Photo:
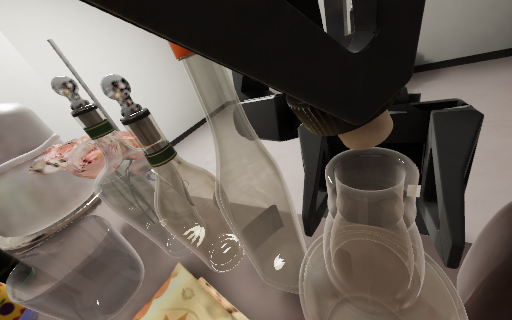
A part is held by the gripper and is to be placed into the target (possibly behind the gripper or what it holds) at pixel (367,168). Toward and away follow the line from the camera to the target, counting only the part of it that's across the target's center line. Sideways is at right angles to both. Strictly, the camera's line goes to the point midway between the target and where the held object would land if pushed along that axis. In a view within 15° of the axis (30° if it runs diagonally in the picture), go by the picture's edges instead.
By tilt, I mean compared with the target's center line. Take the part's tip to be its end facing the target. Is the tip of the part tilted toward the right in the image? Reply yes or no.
yes
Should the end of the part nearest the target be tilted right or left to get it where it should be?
left
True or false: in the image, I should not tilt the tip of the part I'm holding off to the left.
False
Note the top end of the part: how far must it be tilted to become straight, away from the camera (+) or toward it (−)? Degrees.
16°
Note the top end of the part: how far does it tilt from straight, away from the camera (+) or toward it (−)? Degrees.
-16°
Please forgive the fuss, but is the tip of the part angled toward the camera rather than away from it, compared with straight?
No
